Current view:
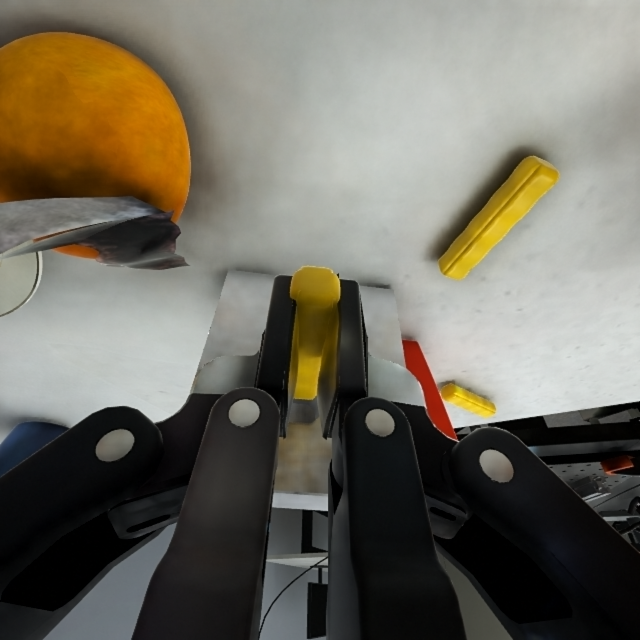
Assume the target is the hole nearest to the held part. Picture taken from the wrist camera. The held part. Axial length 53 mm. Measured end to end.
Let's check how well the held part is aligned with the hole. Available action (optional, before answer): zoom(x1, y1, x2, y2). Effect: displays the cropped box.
zoom(240, 280, 420, 460)
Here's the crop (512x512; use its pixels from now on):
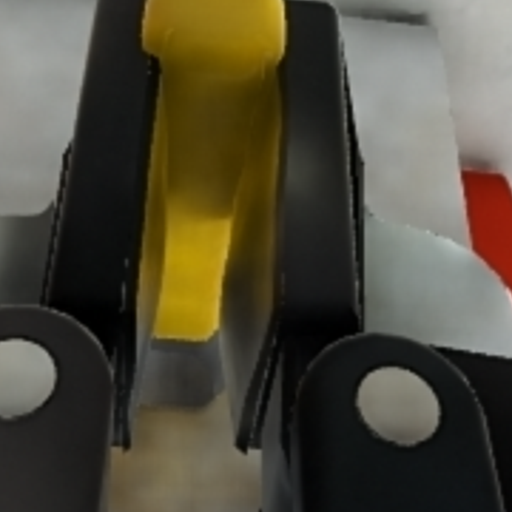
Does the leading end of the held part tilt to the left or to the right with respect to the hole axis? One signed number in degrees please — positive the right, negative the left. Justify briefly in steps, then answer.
Leading end at (179, 298)
50 mm back along its center line: (218, 22)
If it were straight, that would be at (233, 22)
The difference has a component of 15.2 px to the left
At about 11.26 px/mm, that's 15.2 / 11.26 = 1.3 mm
Its rear end leans asin(1.3 / 50) = 1° that way, so its leading end points to the right
Answer: 1
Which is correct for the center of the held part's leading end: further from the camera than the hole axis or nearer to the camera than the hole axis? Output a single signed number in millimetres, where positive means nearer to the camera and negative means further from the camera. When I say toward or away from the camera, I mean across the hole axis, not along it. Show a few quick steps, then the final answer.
Leading end at (179, 298), hole at (172, 348)
Gap along the axis ≈ 2.8 mm
Pushed straight in, it lands at (177, 309)
Its miss has a component of 39.4 px further from the camera
Scale that way ≈ 7.05 px/mm
Offset = 39.4 / 7.05 = 5.6 mm
Answer: -5.6
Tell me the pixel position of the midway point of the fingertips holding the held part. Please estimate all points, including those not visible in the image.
(208, 71)
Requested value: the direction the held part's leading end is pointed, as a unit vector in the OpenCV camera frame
[-0.11, 0.64, 0.76]
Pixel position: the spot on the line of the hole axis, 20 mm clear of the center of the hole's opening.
(188, 267)
